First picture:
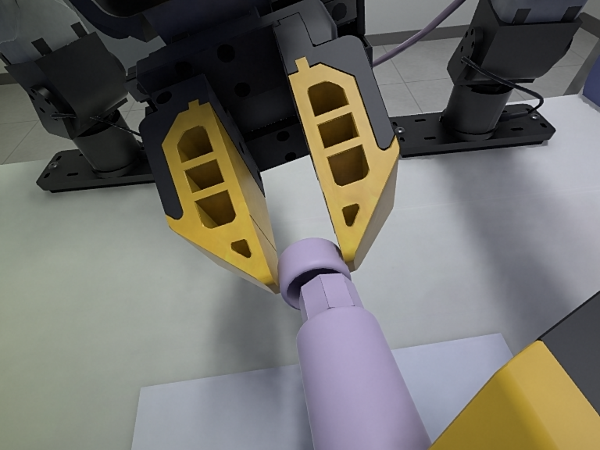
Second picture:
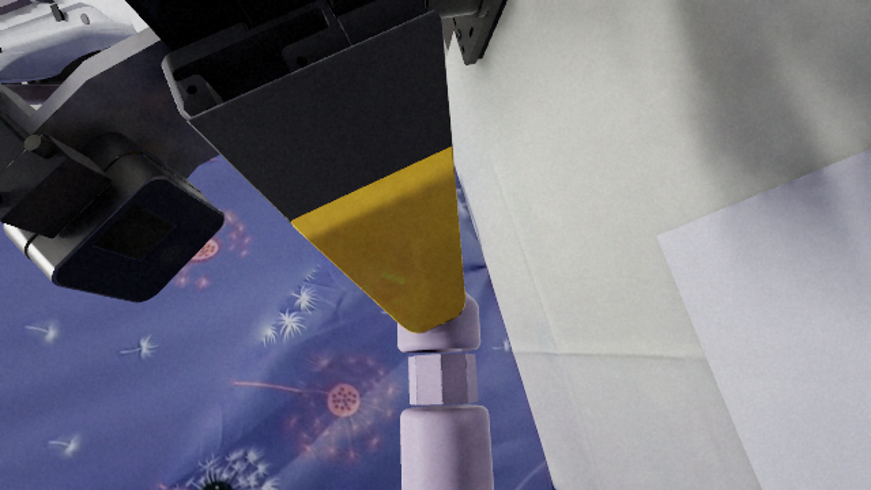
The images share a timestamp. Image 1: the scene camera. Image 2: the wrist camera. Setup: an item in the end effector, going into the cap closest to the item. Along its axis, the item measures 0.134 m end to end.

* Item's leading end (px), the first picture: (326, 293)
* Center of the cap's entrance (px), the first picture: (317, 290)
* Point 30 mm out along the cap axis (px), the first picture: (344, 396)
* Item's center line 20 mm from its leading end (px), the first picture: (346, 357)
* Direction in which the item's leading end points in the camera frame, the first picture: [-0.17, -0.58, 0.79]
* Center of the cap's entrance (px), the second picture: (439, 350)
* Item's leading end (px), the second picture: (441, 355)
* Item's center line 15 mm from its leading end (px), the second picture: (444, 419)
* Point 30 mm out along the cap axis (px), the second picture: (444, 478)
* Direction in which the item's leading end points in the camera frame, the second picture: [-0.04, -0.96, 0.29]
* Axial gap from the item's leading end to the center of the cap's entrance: 1.4 mm
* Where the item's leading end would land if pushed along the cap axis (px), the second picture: (441, 350)
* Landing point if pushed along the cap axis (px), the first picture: (325, 289)
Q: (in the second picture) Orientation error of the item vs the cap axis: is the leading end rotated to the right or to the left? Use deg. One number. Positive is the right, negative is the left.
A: 0
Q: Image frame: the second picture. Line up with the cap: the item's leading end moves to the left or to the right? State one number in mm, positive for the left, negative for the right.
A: 0.5
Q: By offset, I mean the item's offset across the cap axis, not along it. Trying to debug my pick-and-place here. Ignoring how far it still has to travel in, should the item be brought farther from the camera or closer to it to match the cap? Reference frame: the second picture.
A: Farther
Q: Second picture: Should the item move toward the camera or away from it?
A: away
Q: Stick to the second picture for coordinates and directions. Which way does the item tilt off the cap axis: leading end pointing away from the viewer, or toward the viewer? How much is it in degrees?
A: 1° away
